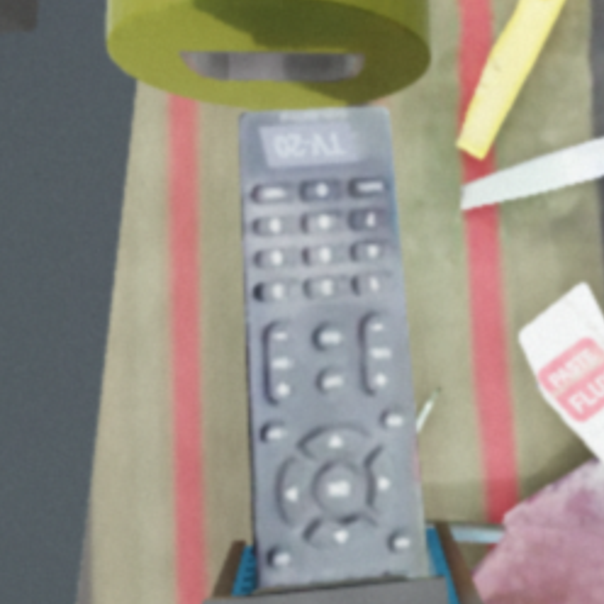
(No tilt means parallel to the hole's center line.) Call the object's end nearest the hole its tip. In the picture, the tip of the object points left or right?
left
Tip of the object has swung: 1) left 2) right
1
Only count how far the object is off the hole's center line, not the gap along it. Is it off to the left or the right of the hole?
right
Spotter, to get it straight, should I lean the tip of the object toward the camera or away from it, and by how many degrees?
Toward the camera, 3°
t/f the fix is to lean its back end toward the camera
false
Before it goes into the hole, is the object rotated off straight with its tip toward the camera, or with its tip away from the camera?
It's rotated with its tip away from the camera.
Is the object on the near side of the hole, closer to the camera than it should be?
Yes
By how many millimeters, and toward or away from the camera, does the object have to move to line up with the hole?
7.3 mm away from the camera.
